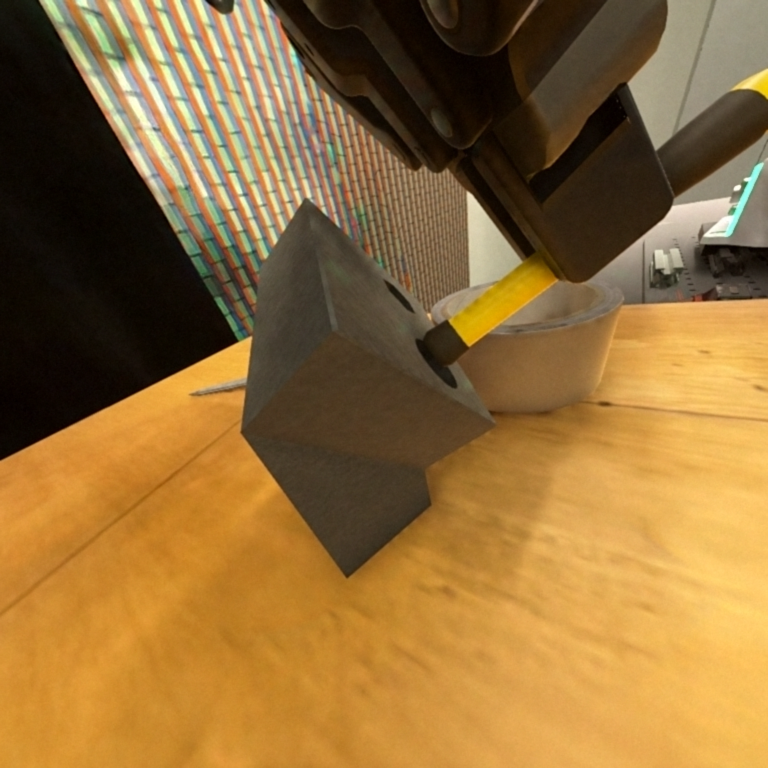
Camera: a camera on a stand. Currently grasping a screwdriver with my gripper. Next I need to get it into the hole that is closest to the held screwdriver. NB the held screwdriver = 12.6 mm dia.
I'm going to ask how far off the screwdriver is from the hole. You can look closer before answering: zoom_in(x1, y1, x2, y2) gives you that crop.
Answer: zoom_in(360, 240, 570, 450)
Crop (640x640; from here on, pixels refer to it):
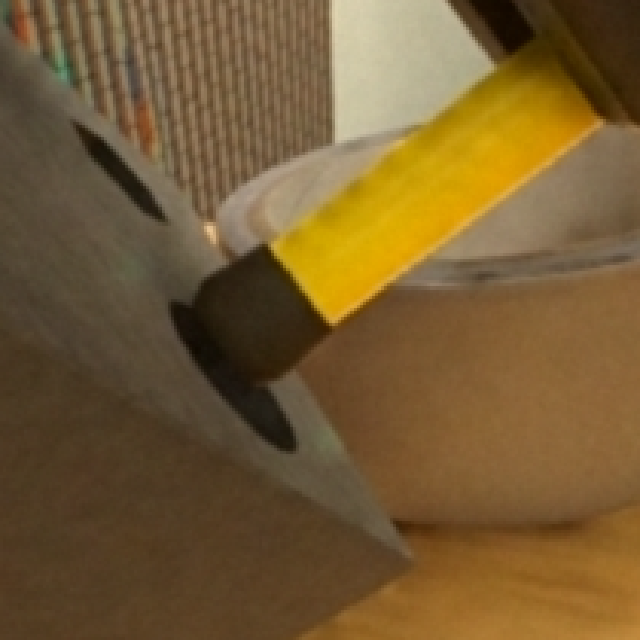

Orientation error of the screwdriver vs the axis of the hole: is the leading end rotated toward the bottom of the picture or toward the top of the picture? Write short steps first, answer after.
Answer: Leading end at (225, 342)
30 mm back along its center line: (505, 128)
If it were straight, that would be at (502, 113)
The difference has a component of 12.8 px toward the bottom of the picture
At about 11.76 px/mm, that's 12.8 / 11.76 = 1.1 mm
Its tail end leans asin(1.1 / 30) = 2° that way, so its leading end points toward the top of the picture
Final answer: Up

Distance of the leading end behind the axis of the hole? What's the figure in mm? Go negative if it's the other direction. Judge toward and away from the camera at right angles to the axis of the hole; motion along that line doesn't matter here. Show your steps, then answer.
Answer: Leading end at (225, 342), hole at (234, 374)
Gap along the axis ≈ 0.6 mm
Pushed straight in, it lands at (220, 346)
Its miss has a component of 7.7 px away from the viewer
Scale that way ≈ 2.2 px/mm
Offset = 7.7 / 2.2 = 3.5 mm
Final answer: 3.5

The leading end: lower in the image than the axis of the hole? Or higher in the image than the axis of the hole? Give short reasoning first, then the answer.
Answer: Leading end at (225, 342), hole at (234, 374)
Gap along the axis ≈ 0.6 mm
Pushed straight in, it lands at (220, 346)
Its miss has a component of 30.2 px toward the top of the picture
Scale that way ≈ 10.23 px/mm
Offset = 30.2 / 10.23 = 3.0 mm
Final answer: Higher

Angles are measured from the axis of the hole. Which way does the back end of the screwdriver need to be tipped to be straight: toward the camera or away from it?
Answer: The back end needs to be tipped toward the camera.

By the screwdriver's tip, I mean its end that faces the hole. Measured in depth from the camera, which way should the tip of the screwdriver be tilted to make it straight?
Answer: Away from the camera
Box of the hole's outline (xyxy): [168, 299, 297, 454]
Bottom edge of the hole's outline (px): (297, 450)
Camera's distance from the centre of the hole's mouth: 7.6 cm
